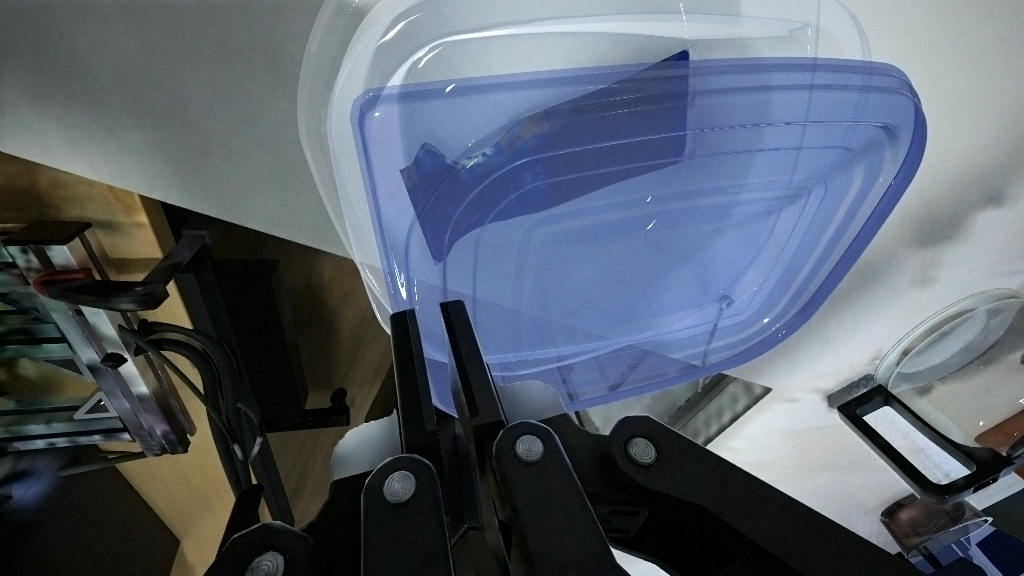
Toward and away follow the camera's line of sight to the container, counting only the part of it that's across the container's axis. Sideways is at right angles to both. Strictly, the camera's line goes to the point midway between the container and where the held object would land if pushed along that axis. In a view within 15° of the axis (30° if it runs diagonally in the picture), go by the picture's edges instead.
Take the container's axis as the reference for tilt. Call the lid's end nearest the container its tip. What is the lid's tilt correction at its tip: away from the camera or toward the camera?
The tip needs 6° away from the camera.
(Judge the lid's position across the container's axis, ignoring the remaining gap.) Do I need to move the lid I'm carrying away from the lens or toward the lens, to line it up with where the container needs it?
I need to move it toward the lens.
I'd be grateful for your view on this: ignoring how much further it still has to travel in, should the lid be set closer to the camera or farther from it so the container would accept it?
closer
